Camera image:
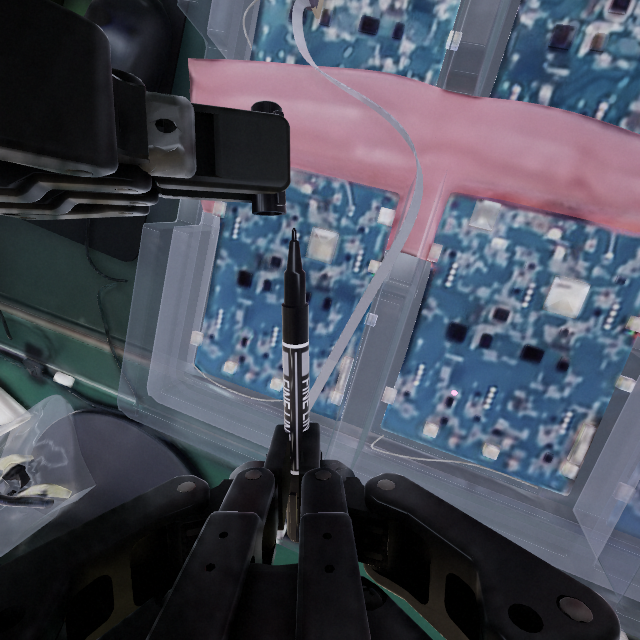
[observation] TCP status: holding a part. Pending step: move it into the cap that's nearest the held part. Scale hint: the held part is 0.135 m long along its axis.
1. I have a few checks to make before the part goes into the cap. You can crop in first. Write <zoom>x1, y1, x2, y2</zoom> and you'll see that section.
<zoom>210, 180, 350, 320</zoom>
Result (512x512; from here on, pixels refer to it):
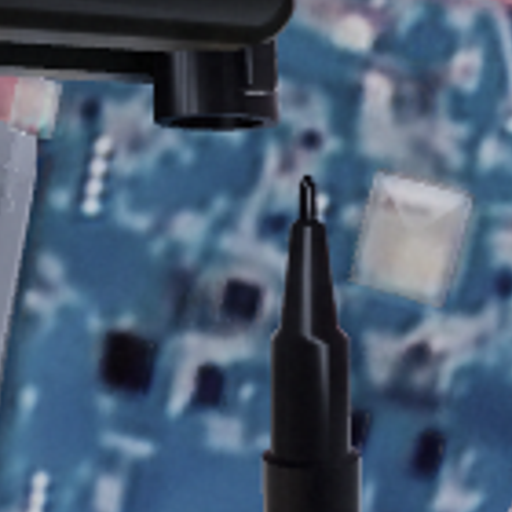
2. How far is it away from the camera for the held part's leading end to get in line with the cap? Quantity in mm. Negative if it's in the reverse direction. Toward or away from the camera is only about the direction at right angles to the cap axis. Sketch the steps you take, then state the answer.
Leading end at (307, 174), cap at (217, 122)
Gap along the axis ≈ 4.1 mm
Pushed straight in, it lands at (307, 127)
Its miss has a component of 3.8 px farther from the camera
Scale that way ≈ 1.57 px/mm
Offset = 3.8 / 1.57 = 2.4 mm
So: -2.4
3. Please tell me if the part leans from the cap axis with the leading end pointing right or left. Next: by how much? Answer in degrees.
1° left
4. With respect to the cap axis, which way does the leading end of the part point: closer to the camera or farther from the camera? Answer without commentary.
Closer
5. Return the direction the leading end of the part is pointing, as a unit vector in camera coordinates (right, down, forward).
[0.01, -0.94, -0.33]
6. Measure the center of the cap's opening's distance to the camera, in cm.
12.7 cm
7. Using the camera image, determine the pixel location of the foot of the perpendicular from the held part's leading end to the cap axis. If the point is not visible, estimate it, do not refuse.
(217, 169)
